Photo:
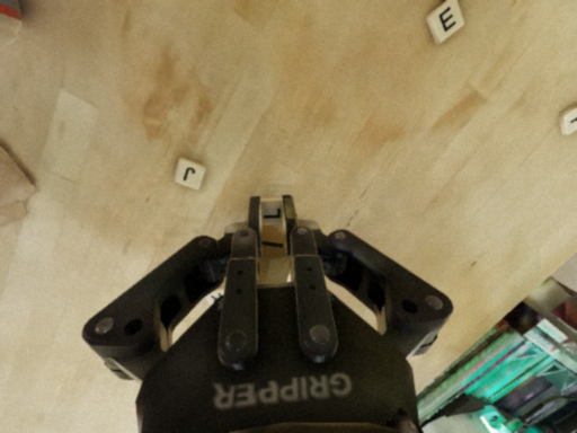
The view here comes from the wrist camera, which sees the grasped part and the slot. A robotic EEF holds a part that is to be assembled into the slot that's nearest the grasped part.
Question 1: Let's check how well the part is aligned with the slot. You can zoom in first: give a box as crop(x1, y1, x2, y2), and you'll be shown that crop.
crop(210, 160, 330, 280)
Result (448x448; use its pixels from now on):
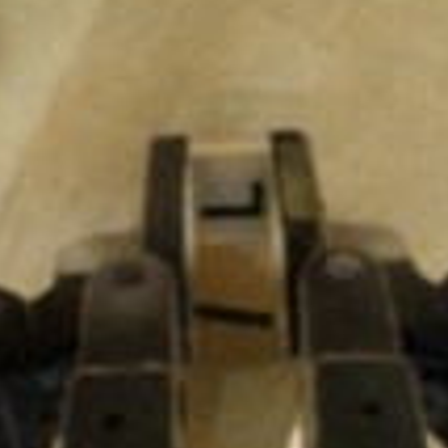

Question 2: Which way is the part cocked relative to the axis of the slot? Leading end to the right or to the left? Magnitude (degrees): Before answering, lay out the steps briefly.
Leading end at x=234, y=238
10 mm back along its center line: x=233, y=191
If it were straight, that would be at x=245, y=190
The difference has a component of 11.6 px to the left
At about 5.43 px/mm, that's 11.6 / 5.43 = 2.1 mm
Its back end leans asin(2.1 / 10) = 12° that way, so its leading end points to the right
Final answer: Right, 12°

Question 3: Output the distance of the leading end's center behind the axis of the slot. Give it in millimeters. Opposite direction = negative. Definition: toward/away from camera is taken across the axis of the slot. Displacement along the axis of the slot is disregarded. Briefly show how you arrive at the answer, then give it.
Leading end at x=234, y=238, slot at x=223, y=314
Gap along the axis ≈ 12.9 mm
Pushed straight in, it lands at x=221, y=299
Its miss has a component of 14.4 px away from the viewer
Scale that way ≈ 2.48 px/mm
Offset = 14.4 / 2.48 = 5.8 mm
Final answer: +5.8

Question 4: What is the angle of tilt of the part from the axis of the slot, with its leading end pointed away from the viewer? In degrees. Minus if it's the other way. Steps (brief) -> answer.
Leading end at x=234, y=238
10 mm back along its center line: x=233, y=191
If it were straight, that would be at x=245, y=190
The difference has a component of 2.7 px toward the viewer
At about 1.92 px/mm, that's 2.7 / 1.92 = 1.4 mm
Its back end leans asin(1.4 / 10) = 8° that way, so its leading end points away from the viewer
Final answer: +8

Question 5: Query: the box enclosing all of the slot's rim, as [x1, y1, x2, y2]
[169, 298, 277, 329]

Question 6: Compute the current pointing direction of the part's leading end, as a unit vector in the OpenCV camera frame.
[0.00, 0.87, 0.49]

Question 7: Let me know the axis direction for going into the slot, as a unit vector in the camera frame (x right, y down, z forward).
[-0.22, 0.91, 0.36]

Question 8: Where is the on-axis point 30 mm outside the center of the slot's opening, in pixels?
x=255, y=165

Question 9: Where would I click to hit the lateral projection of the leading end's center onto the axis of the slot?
x=236, y=252
